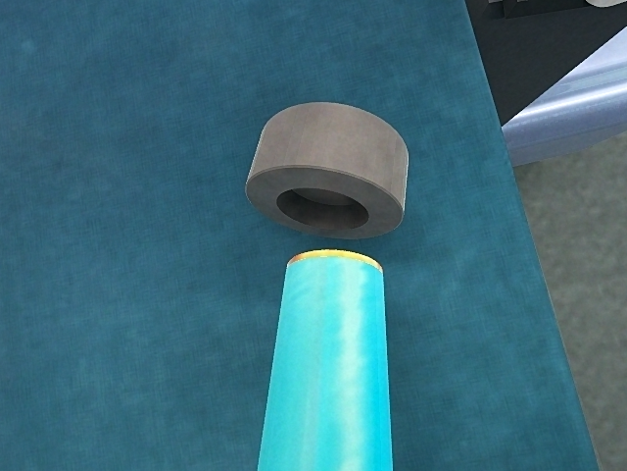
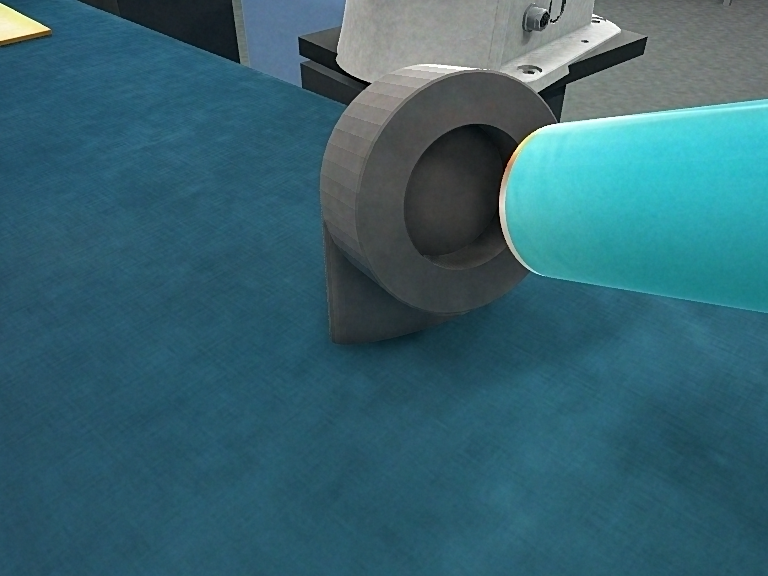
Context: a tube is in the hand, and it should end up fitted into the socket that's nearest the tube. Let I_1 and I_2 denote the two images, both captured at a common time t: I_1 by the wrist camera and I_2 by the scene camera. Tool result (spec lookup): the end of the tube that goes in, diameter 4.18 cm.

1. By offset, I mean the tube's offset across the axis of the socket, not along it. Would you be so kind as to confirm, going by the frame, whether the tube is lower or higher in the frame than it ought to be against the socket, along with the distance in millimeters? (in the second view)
Higher, 8.3 mm
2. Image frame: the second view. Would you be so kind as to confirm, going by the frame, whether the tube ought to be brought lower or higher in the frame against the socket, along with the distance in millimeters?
Lower, 8.3 mm
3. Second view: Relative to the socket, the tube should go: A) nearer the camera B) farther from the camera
A
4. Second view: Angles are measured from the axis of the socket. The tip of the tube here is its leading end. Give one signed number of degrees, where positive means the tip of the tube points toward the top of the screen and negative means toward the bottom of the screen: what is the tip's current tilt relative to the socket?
-12.4
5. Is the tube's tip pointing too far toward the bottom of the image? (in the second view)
Yes
